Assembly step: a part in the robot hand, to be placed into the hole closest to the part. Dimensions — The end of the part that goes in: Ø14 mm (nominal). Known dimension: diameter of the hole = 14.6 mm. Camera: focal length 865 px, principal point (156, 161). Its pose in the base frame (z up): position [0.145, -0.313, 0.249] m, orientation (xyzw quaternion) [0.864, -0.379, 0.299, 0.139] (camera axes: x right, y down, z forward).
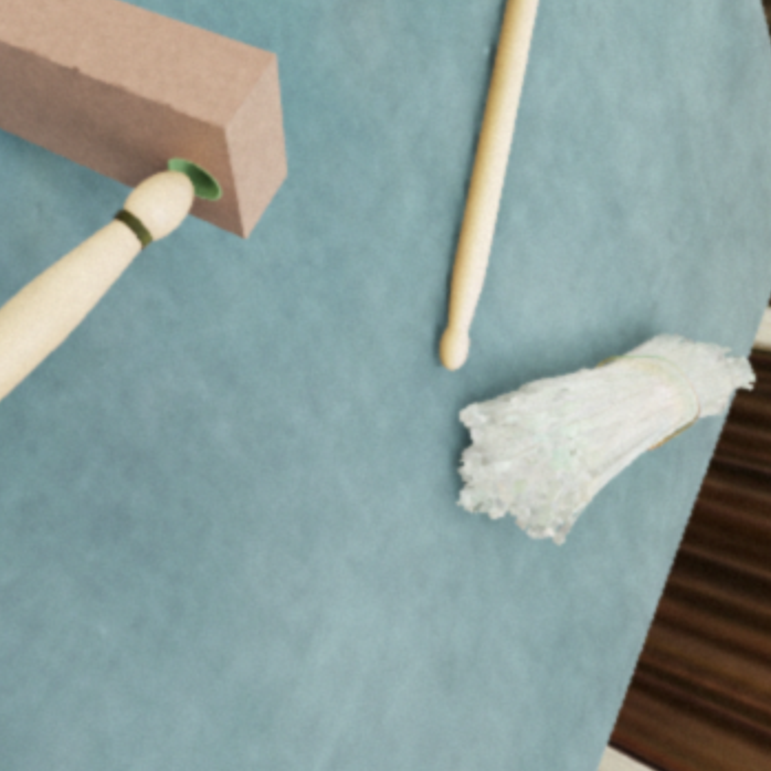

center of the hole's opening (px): (194, 179)
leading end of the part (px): (187, 178)
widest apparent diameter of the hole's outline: 58 px
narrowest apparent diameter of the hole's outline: 24 px
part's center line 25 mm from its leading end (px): (116, 244)
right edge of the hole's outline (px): (218, 195)
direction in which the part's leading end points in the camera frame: [0.70, -0.64, 0.31]

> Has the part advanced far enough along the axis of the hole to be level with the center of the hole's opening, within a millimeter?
yes
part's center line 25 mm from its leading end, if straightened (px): (133, 256)
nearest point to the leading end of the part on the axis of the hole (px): (193, 181)
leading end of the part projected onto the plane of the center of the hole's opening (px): (188, 176)

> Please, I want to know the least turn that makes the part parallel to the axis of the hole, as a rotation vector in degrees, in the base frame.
[0, 11, 7]

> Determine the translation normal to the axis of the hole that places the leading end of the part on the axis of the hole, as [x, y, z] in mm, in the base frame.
[0.0, -1.0, 1.4]

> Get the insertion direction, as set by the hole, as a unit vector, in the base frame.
[1.00, 0.00, 0.00]

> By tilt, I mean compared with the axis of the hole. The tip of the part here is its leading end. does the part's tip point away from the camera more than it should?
no

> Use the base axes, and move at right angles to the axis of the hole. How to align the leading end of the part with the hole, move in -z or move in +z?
+z

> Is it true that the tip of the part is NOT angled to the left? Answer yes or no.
yes

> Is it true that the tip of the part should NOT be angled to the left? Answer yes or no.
no
